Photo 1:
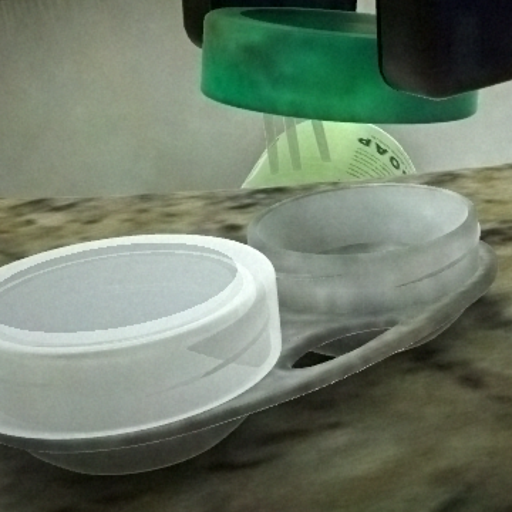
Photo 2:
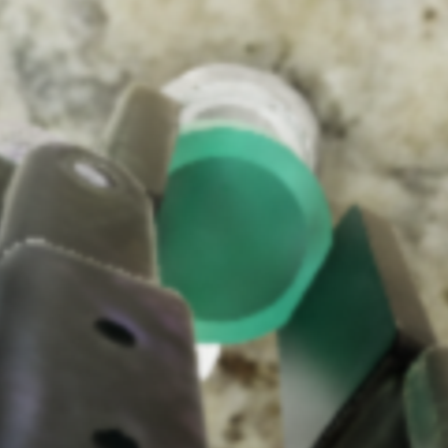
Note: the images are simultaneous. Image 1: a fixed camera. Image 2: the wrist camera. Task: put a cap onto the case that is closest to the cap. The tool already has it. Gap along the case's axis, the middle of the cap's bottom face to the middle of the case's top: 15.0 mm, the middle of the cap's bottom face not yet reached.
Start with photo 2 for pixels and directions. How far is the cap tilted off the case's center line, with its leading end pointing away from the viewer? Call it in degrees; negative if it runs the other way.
9

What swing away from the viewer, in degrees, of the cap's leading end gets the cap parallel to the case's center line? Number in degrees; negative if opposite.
-9

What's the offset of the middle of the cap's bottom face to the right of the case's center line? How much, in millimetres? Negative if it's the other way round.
-0.3

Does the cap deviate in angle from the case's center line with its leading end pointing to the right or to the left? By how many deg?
5 degrees left

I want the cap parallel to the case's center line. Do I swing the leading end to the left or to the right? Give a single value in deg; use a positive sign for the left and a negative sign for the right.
-5

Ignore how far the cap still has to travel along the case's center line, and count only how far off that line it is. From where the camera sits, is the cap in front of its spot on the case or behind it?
behind

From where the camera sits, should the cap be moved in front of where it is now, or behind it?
in front
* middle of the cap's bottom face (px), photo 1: (342, 100)
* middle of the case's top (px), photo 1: (363, 217)
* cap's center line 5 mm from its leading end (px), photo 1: (345, 57)
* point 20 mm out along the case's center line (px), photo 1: (351, 53)
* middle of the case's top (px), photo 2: (227, 172)
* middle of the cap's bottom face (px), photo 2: (217, 223)
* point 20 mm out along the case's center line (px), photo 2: (220, 222)
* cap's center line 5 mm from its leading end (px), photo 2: (219, 232)
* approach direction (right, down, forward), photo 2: [-0.01, -0.36, 0.93]
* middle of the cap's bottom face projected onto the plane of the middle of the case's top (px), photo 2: (223, 186)
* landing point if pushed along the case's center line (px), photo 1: (352, 223)
